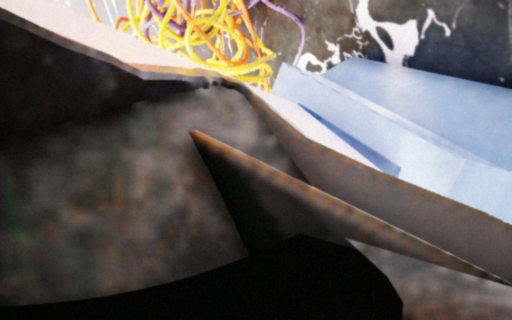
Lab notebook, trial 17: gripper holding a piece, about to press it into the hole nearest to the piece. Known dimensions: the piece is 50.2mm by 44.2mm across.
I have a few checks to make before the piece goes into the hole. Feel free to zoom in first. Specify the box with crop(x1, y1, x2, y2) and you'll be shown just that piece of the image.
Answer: crop(200, 10, 510, 320)
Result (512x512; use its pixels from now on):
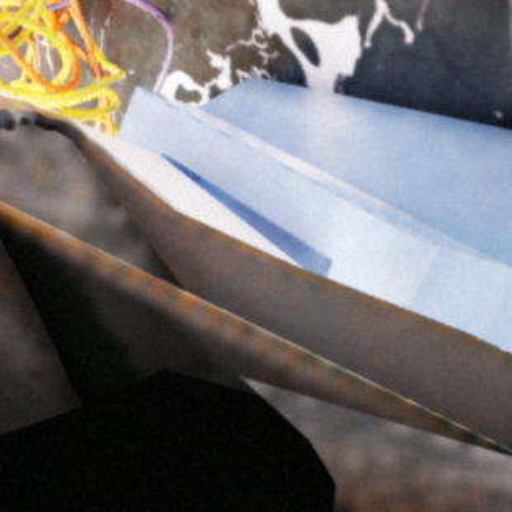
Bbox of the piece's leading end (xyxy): [66, 156, 311, 500]
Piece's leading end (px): (168, 312)
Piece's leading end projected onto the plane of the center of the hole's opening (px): (183, 315)
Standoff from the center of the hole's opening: 3.6 mm
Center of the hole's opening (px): (184, 314)
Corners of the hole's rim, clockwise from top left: (162, 152), (334, 261), (210, 511), (78, 351)
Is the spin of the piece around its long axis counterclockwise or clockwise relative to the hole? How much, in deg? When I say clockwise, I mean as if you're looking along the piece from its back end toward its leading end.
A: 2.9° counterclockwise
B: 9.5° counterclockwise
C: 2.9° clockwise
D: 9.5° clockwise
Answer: C
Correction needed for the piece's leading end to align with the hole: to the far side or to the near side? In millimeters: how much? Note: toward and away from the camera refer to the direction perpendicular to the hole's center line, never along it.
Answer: 0.2 mm to the near side
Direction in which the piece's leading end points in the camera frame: [0.81, 0.26, 0.52]
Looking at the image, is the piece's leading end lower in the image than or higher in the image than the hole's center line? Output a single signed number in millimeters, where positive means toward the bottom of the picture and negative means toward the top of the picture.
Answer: +0.2
